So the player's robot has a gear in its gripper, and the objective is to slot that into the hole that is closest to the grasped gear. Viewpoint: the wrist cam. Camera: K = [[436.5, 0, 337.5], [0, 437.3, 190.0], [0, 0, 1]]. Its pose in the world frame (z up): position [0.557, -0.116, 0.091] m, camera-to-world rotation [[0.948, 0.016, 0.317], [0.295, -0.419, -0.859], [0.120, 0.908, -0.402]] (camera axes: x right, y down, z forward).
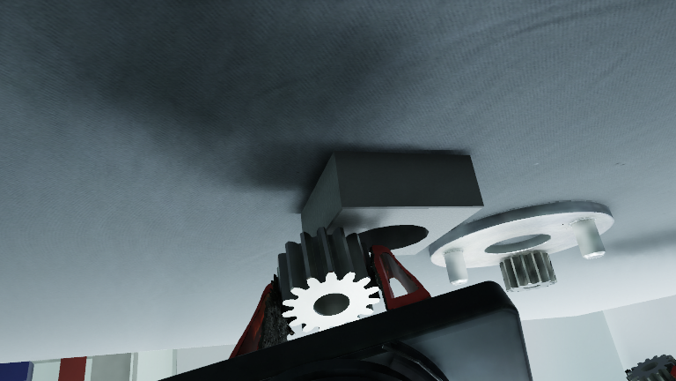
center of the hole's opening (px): [386, 239]
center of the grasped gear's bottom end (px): [322, 259]
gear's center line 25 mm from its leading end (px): [331, 304]
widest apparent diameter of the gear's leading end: 91 px
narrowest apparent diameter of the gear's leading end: 60 px
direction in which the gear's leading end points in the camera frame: [-0.18, -0.63, 0.75]
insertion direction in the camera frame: [-0.12, -0.91, 0.40]
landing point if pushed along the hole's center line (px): [320, 235]
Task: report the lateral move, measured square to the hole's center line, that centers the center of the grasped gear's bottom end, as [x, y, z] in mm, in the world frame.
[37.8, -8.0, 0.0]
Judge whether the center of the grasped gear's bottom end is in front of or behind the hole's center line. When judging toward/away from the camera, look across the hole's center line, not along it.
in front
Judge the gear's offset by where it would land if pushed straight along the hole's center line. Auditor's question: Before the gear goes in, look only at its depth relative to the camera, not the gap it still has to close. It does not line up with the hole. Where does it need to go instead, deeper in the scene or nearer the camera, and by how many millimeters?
Deeper in the scene, 21.5 mm
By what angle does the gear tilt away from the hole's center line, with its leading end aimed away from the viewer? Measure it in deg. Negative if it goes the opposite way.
+25
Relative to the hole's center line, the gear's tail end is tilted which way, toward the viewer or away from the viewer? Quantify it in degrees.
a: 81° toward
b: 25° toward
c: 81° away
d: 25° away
b
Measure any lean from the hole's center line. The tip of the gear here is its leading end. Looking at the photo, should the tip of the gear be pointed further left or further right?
It should be pointed further right.
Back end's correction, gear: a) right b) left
b
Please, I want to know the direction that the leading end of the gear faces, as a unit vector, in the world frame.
[0.06, -0.43, -0.90]
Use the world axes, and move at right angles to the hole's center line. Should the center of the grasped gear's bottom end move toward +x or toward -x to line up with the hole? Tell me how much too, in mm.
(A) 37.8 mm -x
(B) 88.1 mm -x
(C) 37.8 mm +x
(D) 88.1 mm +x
C
